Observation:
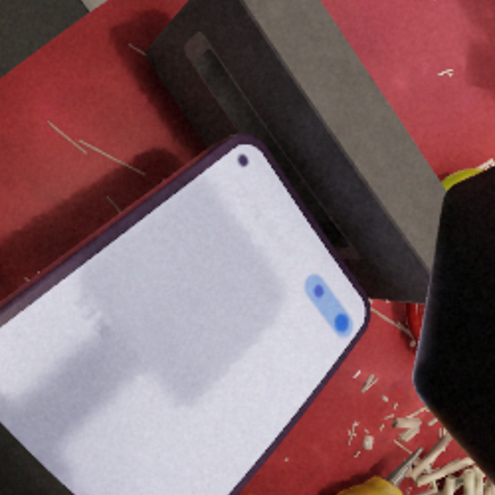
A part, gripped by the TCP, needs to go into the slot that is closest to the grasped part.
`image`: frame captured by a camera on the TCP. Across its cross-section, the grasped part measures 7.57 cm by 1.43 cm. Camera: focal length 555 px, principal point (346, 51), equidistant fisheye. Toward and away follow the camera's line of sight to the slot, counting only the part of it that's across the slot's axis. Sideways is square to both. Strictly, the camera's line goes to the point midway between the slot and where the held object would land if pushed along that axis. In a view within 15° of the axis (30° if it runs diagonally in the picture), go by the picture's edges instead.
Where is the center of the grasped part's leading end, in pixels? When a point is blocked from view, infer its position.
(306, 226)
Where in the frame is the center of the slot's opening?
(269, 155)
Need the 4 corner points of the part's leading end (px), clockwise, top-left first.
(236, 144), (261, 134), (374, 301), (346, 303)
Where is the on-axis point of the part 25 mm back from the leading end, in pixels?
(257, 276)
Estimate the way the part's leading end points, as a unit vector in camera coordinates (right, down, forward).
[0.51, -0.38, 0.77]
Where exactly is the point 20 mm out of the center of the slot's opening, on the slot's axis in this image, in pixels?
(225, 192)
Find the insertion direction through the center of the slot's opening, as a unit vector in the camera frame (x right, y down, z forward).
[0.62, -0.48, 0.62]
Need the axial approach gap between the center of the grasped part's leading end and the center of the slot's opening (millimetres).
7
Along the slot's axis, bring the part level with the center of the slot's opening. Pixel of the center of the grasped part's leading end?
(321, 211)
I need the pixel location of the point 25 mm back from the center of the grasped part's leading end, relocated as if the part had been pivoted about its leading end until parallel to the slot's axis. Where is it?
(250, 278)
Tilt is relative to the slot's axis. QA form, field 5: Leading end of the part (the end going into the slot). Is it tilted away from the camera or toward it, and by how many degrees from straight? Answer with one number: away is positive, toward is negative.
12°
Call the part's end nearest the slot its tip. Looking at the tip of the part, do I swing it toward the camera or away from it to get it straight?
Toward
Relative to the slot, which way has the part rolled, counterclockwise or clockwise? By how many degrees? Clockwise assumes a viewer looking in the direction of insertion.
1° clockwise
